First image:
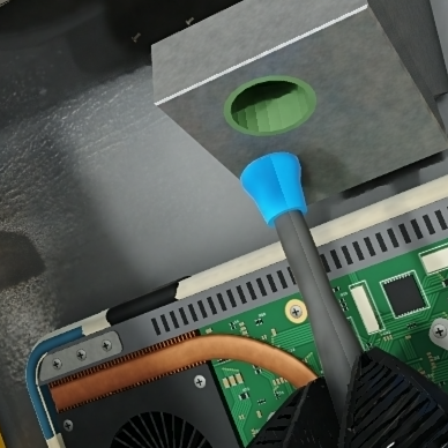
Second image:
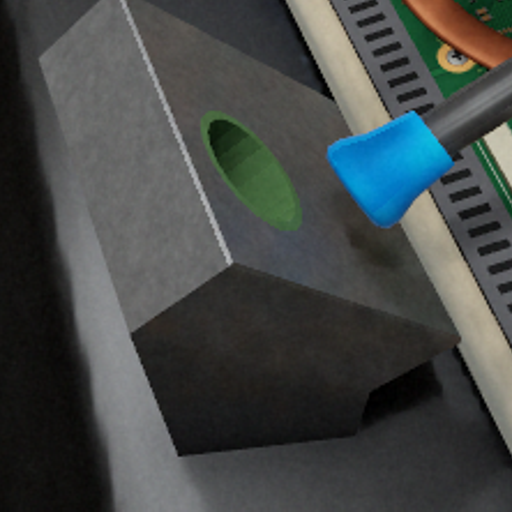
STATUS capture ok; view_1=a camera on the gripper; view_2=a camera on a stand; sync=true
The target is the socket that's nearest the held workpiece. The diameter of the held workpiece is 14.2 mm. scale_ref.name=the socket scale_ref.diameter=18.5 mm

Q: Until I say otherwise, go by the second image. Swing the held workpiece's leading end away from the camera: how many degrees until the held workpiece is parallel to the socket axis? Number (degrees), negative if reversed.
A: 14

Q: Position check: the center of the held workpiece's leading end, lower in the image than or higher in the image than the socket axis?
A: Lower

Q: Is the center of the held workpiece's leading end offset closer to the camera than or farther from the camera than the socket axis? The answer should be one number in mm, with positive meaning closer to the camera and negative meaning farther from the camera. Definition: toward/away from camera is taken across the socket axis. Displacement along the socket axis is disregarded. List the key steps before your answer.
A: The second image: leading end at (351, 191), socket at (252, 169)
The first image: leading end at (267, 166), socket at (270, 107)
Let g be the gap along the axis, d the offset away from the second image's camera, and s the offset downward in the second image
s ≈ 10.9 mm
In the second image it looks 9.2 mm out along the axis: 0.93 g + 0.37 d - 0.01 s = 9.2
In the first image it looks -3.1 mm across the axis (right is positive): 0.79 d - 0.61 s = -3.1
Solving: g = 8.2 mm, d = 4.5 mm
Final answer: -4.5

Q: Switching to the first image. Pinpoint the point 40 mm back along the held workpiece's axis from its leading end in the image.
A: (331, 329)

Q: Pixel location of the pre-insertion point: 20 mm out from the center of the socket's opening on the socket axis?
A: (283, 178)

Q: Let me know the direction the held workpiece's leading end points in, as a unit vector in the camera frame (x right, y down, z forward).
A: [-0.36, -0.80, 0.49]

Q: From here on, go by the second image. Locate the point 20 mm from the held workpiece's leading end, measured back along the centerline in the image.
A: (476, 110)

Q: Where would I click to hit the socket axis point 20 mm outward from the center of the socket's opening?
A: (362, 88)

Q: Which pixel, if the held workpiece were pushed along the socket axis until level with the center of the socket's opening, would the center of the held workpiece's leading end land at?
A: (306, 222)

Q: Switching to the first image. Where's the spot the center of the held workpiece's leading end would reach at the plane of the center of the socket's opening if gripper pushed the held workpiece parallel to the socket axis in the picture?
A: (263, 138)

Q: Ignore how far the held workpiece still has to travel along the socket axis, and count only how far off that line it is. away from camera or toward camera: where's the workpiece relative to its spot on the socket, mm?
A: away from camera, 11.4 mm

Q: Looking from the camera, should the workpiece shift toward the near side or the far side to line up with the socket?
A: Near side
